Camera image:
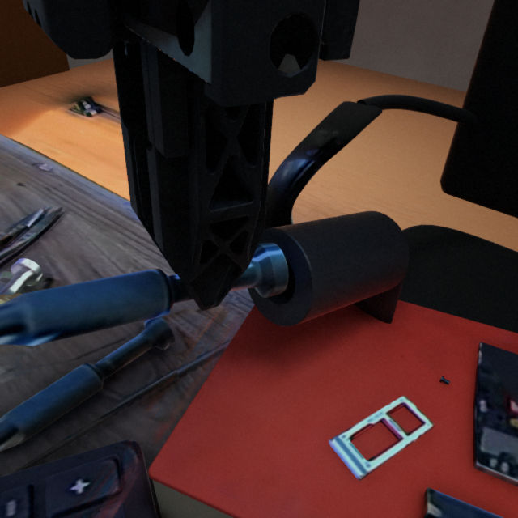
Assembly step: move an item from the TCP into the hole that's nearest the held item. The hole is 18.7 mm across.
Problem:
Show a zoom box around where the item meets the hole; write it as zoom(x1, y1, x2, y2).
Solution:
zoom(60, 110, 360, 410)
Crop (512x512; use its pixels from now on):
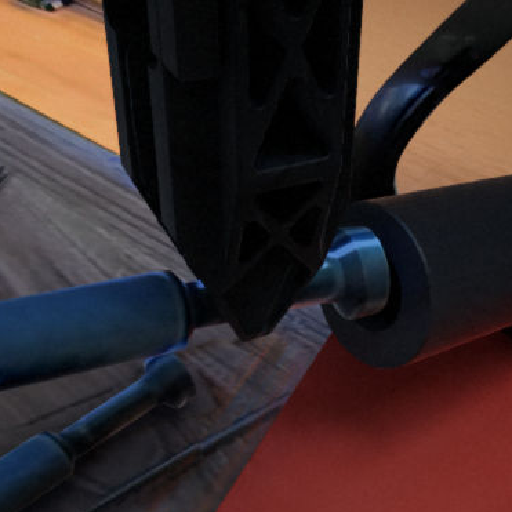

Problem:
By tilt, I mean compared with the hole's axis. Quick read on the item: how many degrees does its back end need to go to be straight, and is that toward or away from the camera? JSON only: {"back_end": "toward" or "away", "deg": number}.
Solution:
{"back_end": "toward", "deg": 14}

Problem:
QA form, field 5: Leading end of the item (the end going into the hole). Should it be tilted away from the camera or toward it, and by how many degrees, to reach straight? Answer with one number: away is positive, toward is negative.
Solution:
14°

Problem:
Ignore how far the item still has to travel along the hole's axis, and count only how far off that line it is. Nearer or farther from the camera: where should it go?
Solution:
farther

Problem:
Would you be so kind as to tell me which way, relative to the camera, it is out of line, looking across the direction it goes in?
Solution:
Toward the camera

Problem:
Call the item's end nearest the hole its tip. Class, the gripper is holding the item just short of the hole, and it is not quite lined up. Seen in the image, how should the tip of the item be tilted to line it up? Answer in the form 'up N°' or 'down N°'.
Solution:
up 3°

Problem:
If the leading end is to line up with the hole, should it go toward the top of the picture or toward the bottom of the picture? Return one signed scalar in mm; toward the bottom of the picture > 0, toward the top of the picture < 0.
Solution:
3

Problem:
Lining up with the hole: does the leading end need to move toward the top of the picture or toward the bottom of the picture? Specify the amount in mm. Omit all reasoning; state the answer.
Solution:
Down, 3 mm
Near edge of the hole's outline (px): (399, 279)
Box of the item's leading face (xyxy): [346, 225, 390, 312]
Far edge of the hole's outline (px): (339, 294)
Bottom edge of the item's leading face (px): (377, 313)
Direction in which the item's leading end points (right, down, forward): [0.89, -0.17, 0.43]
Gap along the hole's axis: 3 mm
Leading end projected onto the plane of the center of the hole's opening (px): (376, 266)
